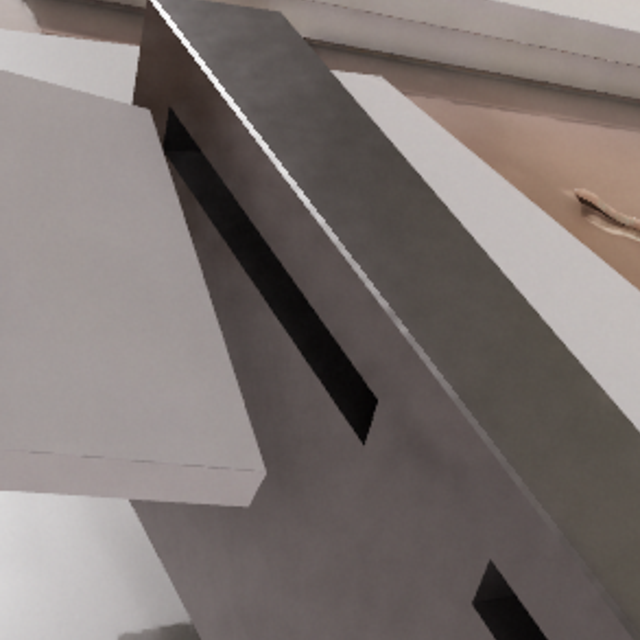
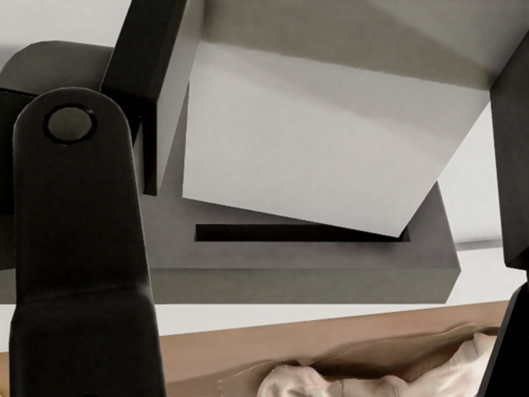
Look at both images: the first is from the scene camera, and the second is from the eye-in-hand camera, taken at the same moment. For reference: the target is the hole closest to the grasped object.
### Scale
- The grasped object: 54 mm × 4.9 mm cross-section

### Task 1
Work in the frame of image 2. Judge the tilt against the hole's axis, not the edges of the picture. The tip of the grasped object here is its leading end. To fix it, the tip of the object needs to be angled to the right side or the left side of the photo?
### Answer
It needs to be angled to the right side.
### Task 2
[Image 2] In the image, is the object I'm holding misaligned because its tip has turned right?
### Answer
No
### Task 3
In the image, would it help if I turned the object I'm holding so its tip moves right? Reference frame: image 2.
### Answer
Yes
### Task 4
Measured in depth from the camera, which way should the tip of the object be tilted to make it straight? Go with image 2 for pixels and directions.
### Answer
Toward the camera
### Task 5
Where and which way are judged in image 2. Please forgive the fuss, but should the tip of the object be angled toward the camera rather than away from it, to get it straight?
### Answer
Yes
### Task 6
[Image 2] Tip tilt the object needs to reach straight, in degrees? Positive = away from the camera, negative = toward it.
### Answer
-7°
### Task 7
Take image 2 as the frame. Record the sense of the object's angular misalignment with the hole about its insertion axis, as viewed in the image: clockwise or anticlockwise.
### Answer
clockwise
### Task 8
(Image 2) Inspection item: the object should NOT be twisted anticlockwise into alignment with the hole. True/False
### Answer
False
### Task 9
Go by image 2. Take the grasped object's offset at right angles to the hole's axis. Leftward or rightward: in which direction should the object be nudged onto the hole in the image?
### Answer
Rightward
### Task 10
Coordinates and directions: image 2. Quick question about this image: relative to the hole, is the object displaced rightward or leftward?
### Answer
It's displaced leftward.
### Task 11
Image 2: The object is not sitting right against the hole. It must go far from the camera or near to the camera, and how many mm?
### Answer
Near to the camera, by 1.1 mm.
